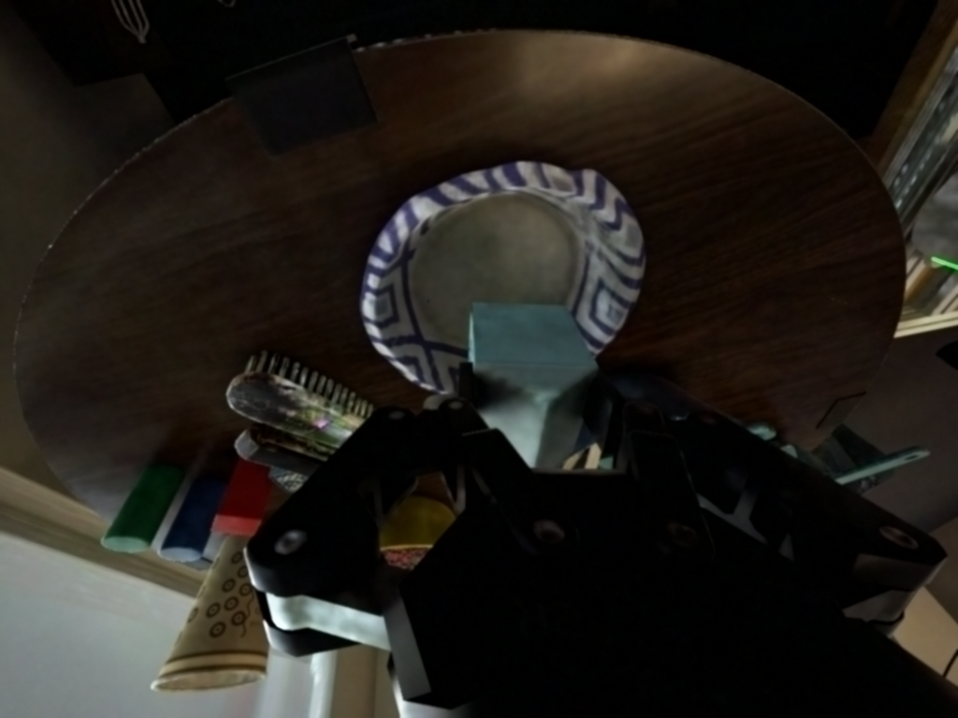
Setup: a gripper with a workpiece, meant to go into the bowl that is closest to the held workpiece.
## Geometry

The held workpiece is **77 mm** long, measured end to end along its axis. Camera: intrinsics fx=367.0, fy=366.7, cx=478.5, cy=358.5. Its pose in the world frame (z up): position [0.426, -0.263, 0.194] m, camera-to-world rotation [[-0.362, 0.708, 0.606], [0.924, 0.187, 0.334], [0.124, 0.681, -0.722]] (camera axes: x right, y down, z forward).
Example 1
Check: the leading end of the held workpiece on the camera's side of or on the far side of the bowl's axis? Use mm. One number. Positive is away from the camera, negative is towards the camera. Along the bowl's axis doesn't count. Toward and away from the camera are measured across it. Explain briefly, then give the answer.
Leading end at (513, 343), bowl at (506, 311)
Gap along the axis ≈ 6.1 mm
Pushed straight in, it lands at (511, 336)
Its miss has a component of 25.9 px away from the camera
Scale that way ≈ 1.4 px/mm
Offset = 25.9 / 1.4 = 18.5 mm
Answer: 18.5
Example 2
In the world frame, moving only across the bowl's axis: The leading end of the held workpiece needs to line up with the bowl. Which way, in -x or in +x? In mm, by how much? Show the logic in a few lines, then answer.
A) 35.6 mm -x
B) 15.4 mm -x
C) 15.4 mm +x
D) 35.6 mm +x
Move right ≈ 1.3 mm, along [-0.61, 0.79, 0.00]
Move away from the camera ≈ -18.5 mm, along [0.79, 0.61, 0.00]
x: 1.3 × -0.61 + -18.5 × 0.79 = -15.4 mm
Answer: B
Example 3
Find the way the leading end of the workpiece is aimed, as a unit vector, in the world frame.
[0.08, 0.12, -0.99]
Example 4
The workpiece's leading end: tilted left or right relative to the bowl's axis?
Right
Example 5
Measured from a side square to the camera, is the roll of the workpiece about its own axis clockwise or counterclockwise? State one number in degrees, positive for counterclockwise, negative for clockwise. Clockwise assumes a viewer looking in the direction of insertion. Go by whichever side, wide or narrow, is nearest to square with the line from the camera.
-15
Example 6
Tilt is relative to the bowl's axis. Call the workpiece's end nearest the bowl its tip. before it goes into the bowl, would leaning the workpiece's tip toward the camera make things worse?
no
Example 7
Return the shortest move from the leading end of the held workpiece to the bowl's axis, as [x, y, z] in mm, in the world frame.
[-15.5, -10.3, 0.0]
